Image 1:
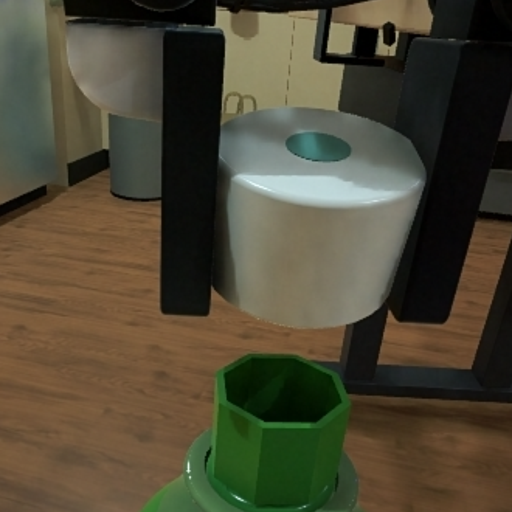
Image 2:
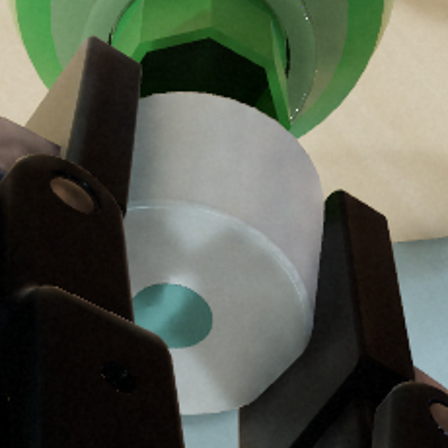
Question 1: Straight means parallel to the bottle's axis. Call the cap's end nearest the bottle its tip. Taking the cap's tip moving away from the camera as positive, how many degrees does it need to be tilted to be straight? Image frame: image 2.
11°
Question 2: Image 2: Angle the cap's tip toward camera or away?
away
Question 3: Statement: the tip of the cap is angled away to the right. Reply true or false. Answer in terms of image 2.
true
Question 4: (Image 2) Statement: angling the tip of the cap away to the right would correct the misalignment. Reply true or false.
false
